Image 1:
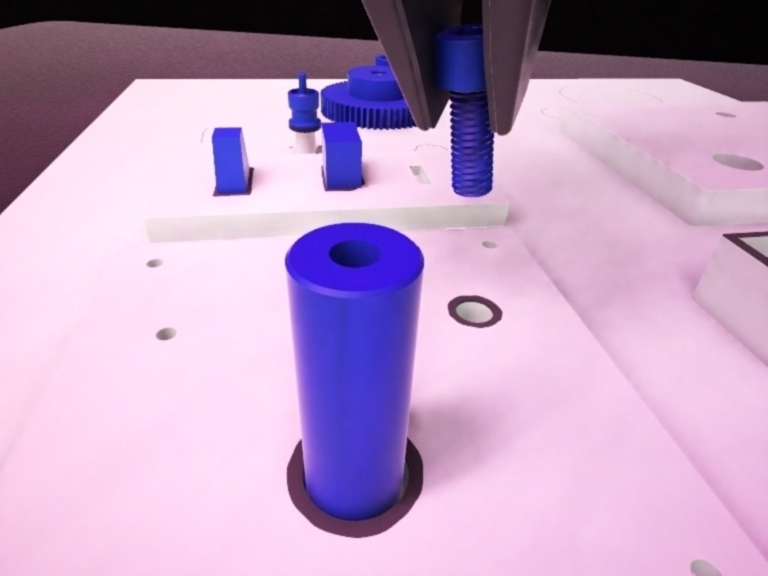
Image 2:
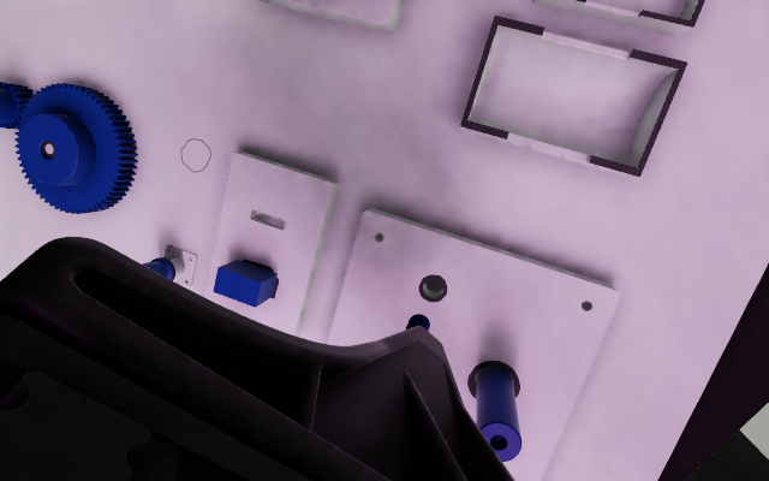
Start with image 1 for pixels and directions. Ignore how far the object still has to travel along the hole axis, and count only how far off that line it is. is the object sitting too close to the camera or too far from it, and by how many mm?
too close to the camera, 1.4 mm

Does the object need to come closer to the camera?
No.

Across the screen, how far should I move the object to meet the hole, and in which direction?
4.7 mm to the right

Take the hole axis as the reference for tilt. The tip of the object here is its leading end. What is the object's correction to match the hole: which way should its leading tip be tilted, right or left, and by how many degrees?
Left, 7.4 degrees

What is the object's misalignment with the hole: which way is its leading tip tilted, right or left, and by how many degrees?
Right, 7.4 degrees

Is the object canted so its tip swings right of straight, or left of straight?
Right

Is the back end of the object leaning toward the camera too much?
Yes

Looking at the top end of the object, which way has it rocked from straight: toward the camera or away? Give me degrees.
Toward the camera, 3.5°

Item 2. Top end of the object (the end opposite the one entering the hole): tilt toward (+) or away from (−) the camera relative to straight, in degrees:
3.5°
